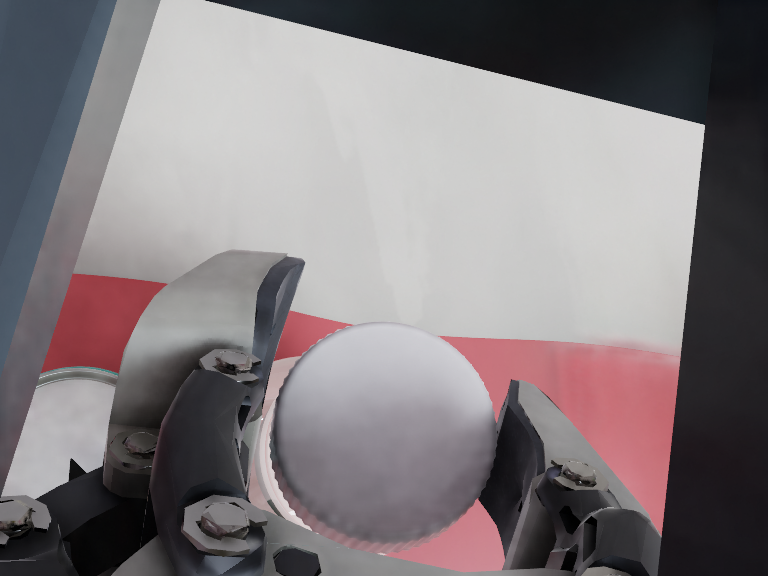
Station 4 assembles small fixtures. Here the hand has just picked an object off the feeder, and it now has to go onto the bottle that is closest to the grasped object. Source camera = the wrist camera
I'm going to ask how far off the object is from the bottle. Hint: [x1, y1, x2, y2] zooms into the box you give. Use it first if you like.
[160, 176, 560, 576]
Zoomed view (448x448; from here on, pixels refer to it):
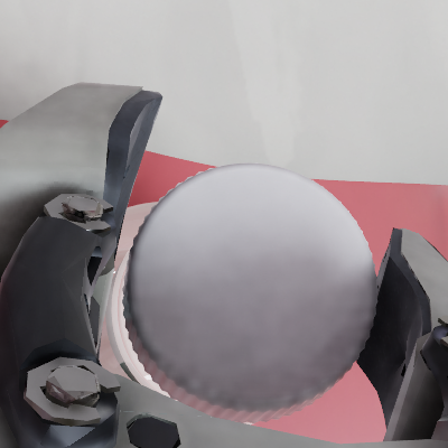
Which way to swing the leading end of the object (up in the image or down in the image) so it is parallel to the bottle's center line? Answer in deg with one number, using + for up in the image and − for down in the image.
10
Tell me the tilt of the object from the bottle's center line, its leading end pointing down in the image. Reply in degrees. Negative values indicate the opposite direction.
10
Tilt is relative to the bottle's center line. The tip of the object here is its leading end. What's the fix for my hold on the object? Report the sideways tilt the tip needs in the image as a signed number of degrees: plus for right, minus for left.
-3°
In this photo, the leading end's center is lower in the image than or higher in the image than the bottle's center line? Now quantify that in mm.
Higher, 0.1 mm
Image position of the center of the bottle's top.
[223, 305]
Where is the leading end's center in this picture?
[244, 298]
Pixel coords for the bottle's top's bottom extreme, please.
[222, 414]
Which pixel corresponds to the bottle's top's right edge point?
[324, 306]
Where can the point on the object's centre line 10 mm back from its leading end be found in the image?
[252, 283]
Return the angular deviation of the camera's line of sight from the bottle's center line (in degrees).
10°
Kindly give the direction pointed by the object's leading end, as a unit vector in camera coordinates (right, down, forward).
[-0.13, 0.39, 0.91]
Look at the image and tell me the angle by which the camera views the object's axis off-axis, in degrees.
15°
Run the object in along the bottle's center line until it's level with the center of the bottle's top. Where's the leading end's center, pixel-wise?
[219, 305]
